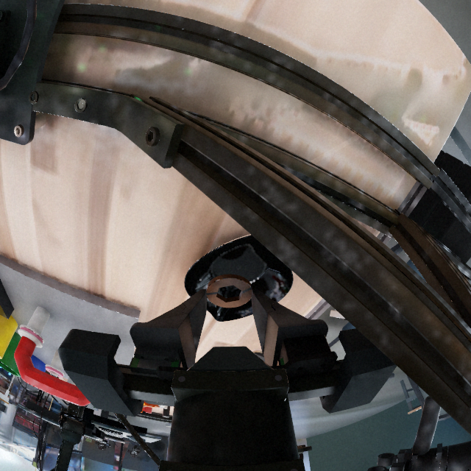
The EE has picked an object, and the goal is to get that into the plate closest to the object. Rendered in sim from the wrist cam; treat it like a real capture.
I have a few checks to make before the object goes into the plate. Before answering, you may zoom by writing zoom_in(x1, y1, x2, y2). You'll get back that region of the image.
zoom_in(80, 150, 330, 400)
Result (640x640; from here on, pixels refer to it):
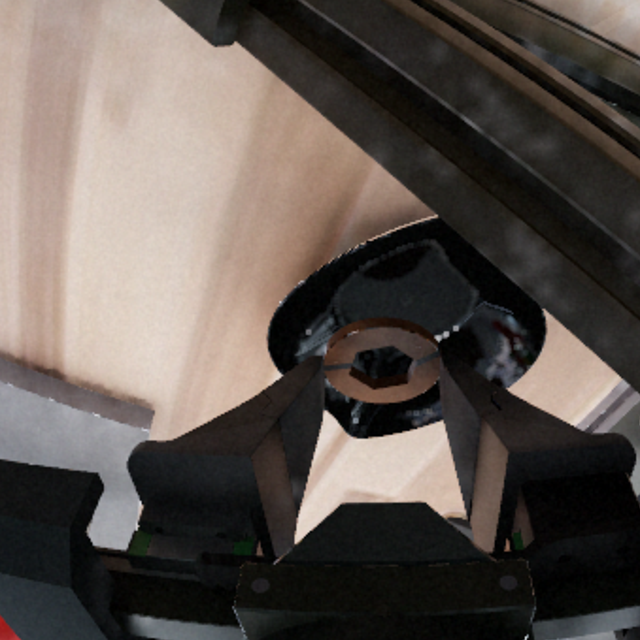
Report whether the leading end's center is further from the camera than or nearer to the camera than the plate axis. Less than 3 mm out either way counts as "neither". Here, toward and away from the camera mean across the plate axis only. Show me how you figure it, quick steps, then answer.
Leading end at [382, 357], plate at [407, 347]
Gap along the axis ≈ 7.4 mm
Pushed straight in, it lands at [382, 340]
Its miss has a component of 7.7 px nearer to the camera
Scale that way ≈ 2.06 px/mm
Offset = 7.7 / 2.06 = 3.7 mm
So: nearer
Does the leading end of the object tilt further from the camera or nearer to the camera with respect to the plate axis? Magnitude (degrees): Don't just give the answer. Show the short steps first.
Leading end at [382, 357]
10 mm back along its center line: [383, 381]
If it were straight, that would be at [383, 381]
The difference has a component of 0.1 px further from the camera
At about 2.05 px/mm, that's 0.1 / 2.05 = 0.0 mm
Its rear end leans asin(0.0 / 10) = 0° that way
So: 0 degrees
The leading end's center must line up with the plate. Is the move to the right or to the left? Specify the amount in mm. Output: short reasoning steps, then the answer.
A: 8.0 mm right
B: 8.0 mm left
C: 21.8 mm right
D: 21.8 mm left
Leading end at [382, 357], plate at [407, 347]
Gap along the axis ≈ 7.4 mm
Pushed straight in, it lands at [382, 340]
Its miss has a component of 24.6 px to the left
Scale that way ≈ 3.09 px/mm
Offset = 24.6 / 3.09 = 8.0 mm
So: A
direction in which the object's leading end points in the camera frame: [-0.03, -0.59, 0.81]
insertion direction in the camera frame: [-0.03, -0.59, 0.81]
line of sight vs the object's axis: 49 degrees
